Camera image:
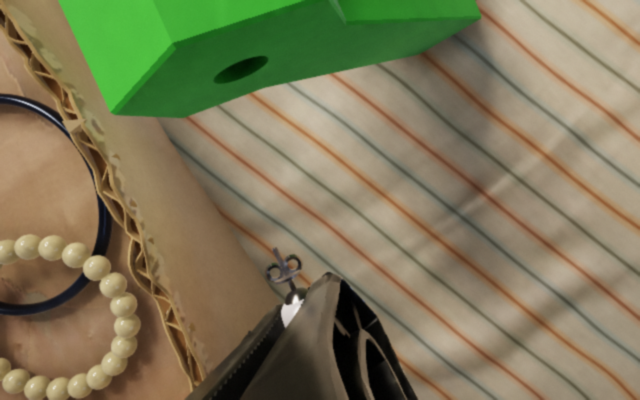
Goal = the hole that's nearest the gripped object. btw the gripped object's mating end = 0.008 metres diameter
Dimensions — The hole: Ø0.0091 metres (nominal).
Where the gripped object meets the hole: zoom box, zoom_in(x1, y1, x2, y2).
zoom_in(60, 20, 440, 400)
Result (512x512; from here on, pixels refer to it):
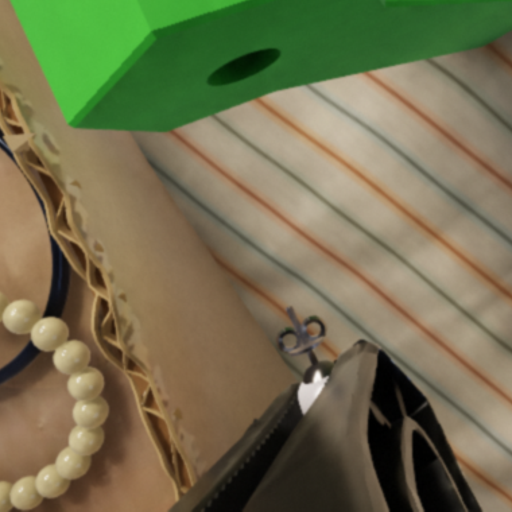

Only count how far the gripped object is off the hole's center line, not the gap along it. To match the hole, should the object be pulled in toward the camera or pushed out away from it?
Pulled in

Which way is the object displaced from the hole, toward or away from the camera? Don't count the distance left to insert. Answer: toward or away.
away

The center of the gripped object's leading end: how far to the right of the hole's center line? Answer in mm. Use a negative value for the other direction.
-7

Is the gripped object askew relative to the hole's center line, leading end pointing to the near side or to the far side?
Near side
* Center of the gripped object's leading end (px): (288, 306)
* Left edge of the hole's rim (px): (206, 83)
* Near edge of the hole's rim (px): (241, 56)
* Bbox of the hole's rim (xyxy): [206, 48, 280, 85]
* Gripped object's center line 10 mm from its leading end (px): (322, 378)
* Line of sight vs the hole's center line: 75 degrees
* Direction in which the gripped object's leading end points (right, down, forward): [-0.41, -0.90, -0.13]
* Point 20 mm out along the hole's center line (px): (316, 230)
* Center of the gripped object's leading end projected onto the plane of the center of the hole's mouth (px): (194, 98)
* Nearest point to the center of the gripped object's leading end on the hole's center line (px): (341, 286)
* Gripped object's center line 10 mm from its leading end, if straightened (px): (321, 380)
